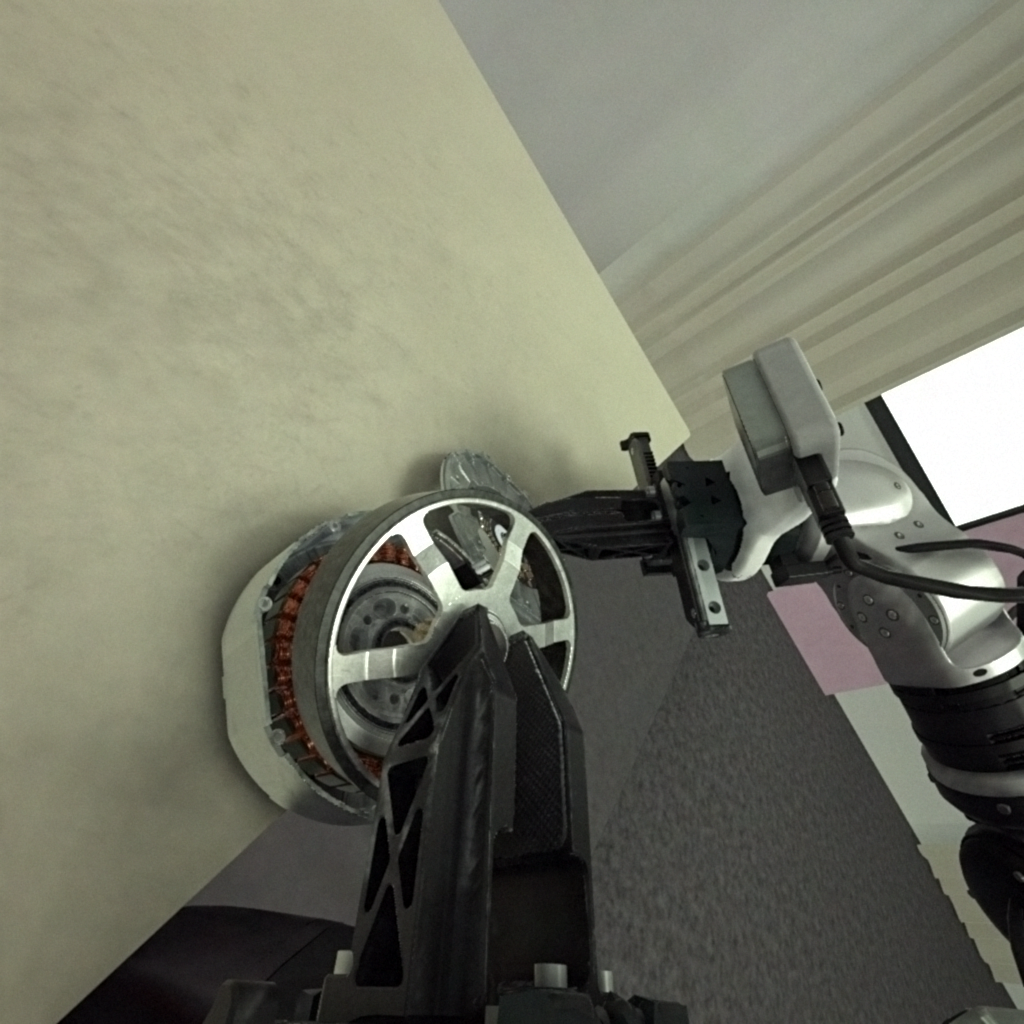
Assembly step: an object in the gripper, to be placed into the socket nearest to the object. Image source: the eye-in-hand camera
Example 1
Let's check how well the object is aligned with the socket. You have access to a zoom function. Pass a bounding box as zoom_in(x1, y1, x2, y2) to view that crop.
zoom_in(350, 580, 460, 690)
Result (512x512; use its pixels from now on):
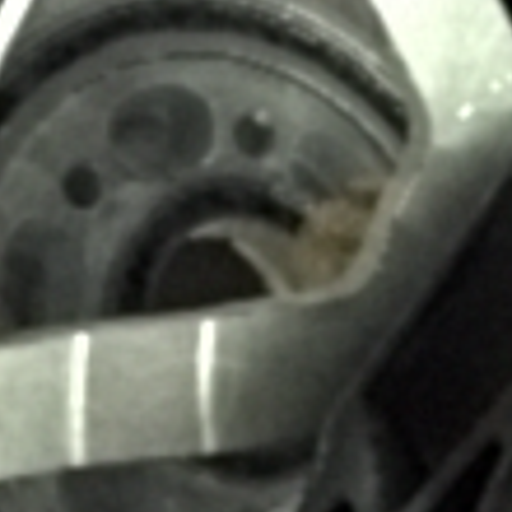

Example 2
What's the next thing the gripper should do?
Tilt the object's back end 19° up in the image and 12° away from the camera, pivoting on its leading end. Shift the object 2.7 mm down in the image. Then guide it straight in.

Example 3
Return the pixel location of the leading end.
[332, 248]

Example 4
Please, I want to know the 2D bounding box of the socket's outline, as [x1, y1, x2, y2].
[153, 220, 338, 440]

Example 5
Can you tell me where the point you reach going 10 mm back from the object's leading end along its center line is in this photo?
[416, 269]

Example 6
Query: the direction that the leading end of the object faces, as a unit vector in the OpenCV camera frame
[-0.65, 0.04, 0.76]

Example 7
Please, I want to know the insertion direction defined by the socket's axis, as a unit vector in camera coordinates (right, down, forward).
[-0.70, 0.39, 0.60]

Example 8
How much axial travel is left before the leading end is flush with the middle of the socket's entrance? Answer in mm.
11.0 mm

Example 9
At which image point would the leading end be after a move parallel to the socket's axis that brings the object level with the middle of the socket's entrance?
[237, 290]

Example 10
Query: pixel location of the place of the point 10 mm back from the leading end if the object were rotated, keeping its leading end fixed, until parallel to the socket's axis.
[426, 208]
